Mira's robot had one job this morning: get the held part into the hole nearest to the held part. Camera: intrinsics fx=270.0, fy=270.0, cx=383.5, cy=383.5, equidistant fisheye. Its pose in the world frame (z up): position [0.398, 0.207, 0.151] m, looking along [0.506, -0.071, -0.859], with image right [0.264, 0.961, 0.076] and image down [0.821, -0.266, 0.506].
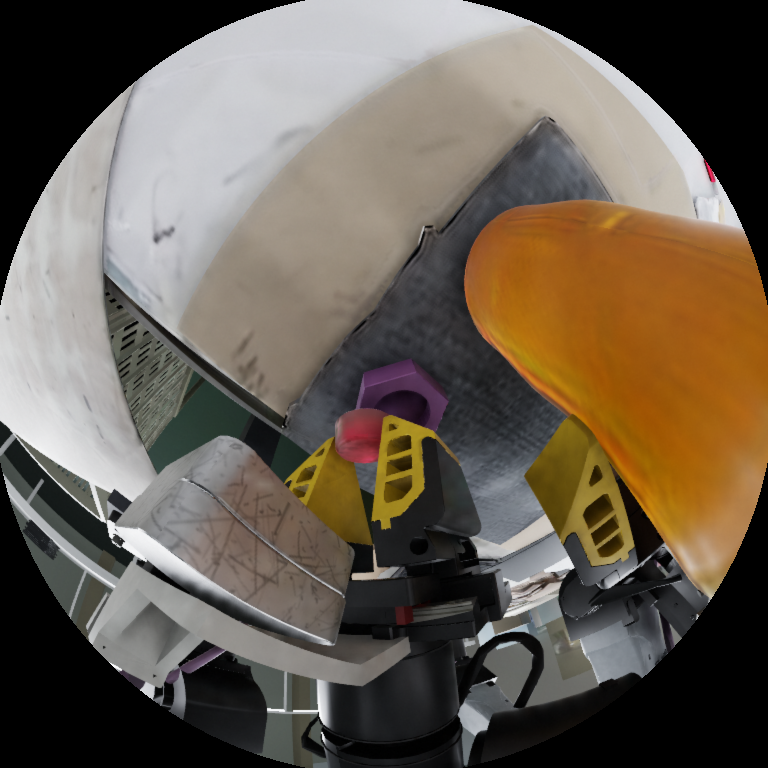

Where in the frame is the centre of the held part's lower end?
(364, 424)

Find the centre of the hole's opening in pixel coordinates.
(401, 415)

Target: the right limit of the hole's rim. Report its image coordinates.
(430, 411)

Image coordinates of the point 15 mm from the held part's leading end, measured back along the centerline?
(366, 448)

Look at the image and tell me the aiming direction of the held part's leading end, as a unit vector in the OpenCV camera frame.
[-0.08, -0.76, 0.64]

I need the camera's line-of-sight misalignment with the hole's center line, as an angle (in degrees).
38 deg

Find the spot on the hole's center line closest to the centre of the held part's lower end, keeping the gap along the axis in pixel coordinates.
(403, 423)

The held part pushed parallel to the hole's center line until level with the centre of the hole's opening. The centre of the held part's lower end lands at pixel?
(364, 415)

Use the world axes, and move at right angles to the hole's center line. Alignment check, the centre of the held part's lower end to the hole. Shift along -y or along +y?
+y

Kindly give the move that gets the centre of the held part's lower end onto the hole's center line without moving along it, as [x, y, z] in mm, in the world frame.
[6.6, 20.4, 0.0]

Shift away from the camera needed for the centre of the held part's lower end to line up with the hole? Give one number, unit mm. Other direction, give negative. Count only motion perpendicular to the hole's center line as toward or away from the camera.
3.0

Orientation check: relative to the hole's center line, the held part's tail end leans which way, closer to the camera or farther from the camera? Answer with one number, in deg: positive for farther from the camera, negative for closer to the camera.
20

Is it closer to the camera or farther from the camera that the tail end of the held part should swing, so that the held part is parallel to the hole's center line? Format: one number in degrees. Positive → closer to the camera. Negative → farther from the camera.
20

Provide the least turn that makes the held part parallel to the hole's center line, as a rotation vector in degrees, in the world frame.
[-5, -19, 0]

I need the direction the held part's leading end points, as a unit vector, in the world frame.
[-0.32, 0.08, -0.94]
